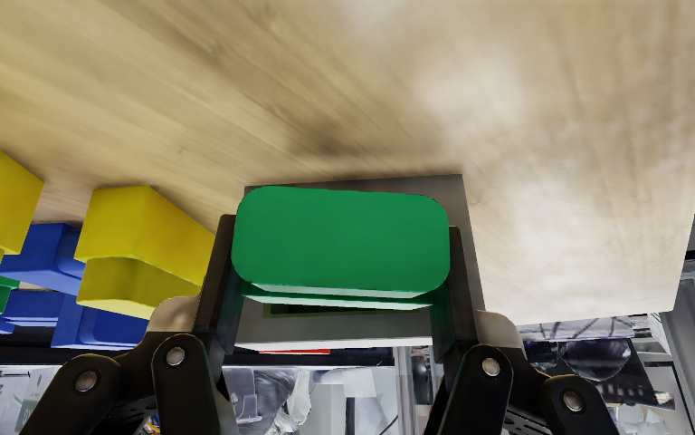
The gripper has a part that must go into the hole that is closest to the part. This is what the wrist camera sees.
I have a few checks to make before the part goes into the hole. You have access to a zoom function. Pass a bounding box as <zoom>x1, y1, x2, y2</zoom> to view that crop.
<zoom>200, 110, 480, 390</zoom>
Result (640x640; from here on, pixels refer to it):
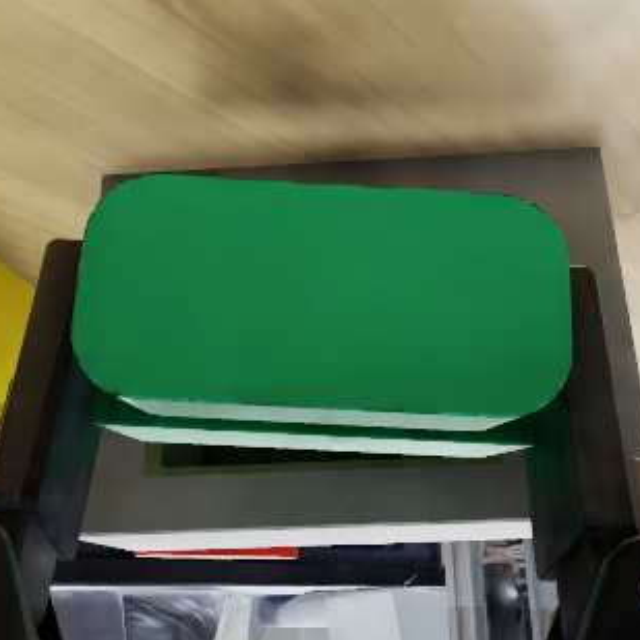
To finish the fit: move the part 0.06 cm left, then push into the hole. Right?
Not yet. Tilt the part's rear end 6° left and 7° toward the top of the picture, pivoting on its leading end. Turn it 4° counterclockwise, as seen from its rear end. Then make that move, and slide it straight in.
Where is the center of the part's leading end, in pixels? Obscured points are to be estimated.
(317, 363)
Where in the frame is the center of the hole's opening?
(320, 381)
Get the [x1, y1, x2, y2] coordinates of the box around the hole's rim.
[160, 299, 485, 467]
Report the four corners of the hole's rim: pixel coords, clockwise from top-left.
(169, 314), (471, 299), (485, 455), (160, 467)
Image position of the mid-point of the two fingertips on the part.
(324, 269)
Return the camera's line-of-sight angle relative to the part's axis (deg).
9
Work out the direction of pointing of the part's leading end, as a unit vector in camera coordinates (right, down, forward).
[-0.04, 0.29, 0.96]
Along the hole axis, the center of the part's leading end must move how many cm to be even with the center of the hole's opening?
Unclear when looking along the axis: roughly 0.40 to 2.20 cm. A side view would settle it.
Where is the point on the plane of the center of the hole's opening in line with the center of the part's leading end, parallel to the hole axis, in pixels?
(323, 382)
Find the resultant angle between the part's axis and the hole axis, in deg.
9
